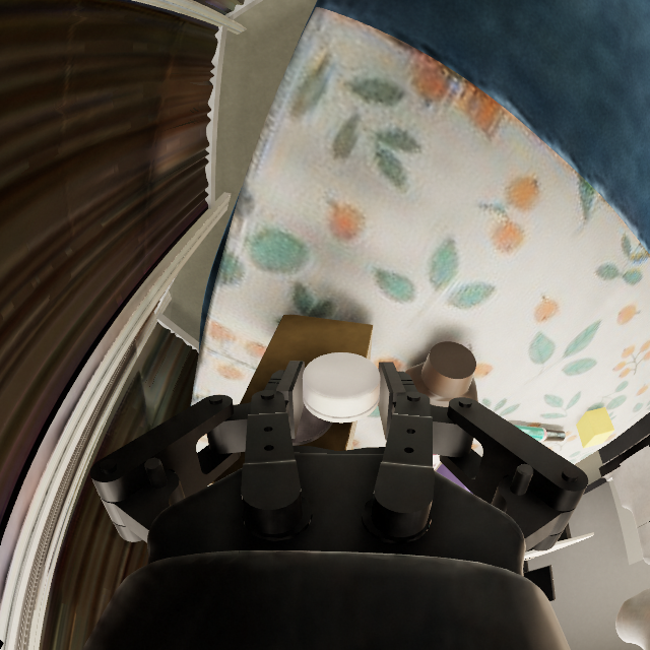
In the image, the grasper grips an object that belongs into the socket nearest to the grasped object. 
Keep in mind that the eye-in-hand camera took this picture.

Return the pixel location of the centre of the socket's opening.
(294,408)
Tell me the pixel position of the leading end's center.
(341,395)
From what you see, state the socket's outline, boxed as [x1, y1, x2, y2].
[256, 378, 333, 442]
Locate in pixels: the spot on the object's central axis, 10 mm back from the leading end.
(341,379)
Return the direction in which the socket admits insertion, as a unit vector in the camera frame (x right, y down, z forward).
[0.04, 0.74, 0.67]
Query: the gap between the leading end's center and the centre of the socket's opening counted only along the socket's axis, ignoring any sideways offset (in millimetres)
9.4
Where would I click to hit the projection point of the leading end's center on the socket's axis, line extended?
(292,397)
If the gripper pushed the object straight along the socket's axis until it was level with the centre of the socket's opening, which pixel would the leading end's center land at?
(341,406)
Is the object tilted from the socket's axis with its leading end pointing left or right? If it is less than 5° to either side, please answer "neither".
neither
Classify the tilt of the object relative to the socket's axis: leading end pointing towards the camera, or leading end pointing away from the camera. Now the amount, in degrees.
13° towards
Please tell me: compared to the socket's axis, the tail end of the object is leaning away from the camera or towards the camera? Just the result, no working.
Away
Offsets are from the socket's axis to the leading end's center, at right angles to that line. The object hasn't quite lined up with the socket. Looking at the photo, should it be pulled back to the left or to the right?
It should be pulled back to the left.
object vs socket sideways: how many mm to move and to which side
23.8 mm, left
